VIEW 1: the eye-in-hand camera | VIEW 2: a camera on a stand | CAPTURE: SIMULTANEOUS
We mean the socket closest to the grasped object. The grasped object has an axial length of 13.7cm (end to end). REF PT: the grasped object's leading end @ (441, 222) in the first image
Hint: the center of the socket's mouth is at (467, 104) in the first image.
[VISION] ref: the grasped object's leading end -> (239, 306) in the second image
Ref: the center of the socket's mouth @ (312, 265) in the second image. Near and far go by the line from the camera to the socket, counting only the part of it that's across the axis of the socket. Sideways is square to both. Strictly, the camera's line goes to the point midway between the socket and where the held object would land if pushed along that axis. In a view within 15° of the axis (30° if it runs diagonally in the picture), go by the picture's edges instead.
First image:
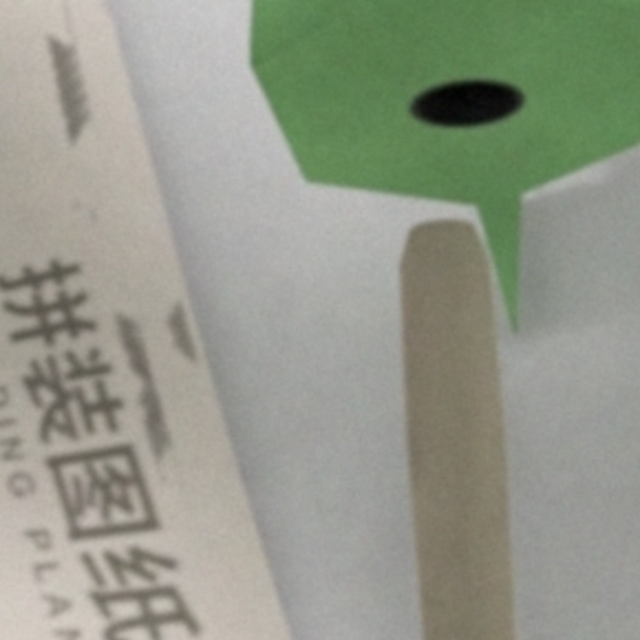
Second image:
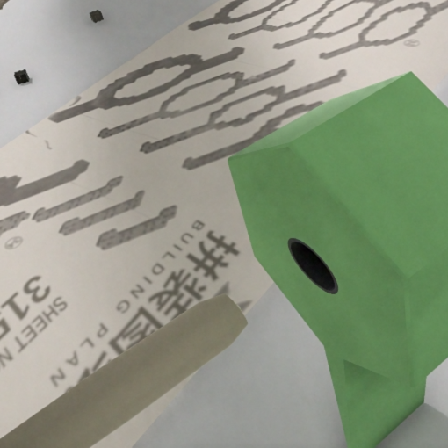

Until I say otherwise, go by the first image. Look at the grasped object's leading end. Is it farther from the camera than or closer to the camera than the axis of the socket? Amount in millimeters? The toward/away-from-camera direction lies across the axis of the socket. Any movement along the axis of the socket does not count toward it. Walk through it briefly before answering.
The first image: leading end at (441, 222), socket at (467, 104)
The second image: leading end at (239, 306), socket at (312, 265)
Let g be the gap along the axis, d the offset away from the first image's camera, and s the offset to the right in the first image
s ≈ -4.8 mm
In the first image it looks 14.9 mm out along the axis: 0.83 g + 0.56 d + 0.01 s = 14.9
In the second image it looks -1.8 mm across the axis (down is positive): 0.58 d + 0.82 s = -1.8
Solving: g = 15.5 mm, d = 3.7 mm
Answer: Farther, 3.7 mm

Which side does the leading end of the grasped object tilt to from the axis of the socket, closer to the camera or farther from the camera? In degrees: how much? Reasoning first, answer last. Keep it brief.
Leading end at (441, 222)
50 mm back along its center line: (468, 613)
If it were straight, that would be at (470, 612)
The difference has a component of 0.8 px farther from the camera
At about 1.34 px/mm, that's 0.8 / 1.34 = 0.6 mm
Its rear end leans asin(0.6 / 50) = 1° that way, so its leading end points closer to the camera
Answer: Closer, 1 degree
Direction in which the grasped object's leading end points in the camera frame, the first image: [-0.05, -0.89, 0.45]
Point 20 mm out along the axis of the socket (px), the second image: (231, 322)
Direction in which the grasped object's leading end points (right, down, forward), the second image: [0.78, -0.50, 0.38]
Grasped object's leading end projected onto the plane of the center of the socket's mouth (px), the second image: (298, 264)
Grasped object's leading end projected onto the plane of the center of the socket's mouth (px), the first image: (433, 122)

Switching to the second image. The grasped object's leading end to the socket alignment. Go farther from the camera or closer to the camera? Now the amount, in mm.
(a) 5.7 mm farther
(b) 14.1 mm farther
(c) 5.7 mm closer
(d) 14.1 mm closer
c

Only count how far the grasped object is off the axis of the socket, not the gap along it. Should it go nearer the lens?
Yes
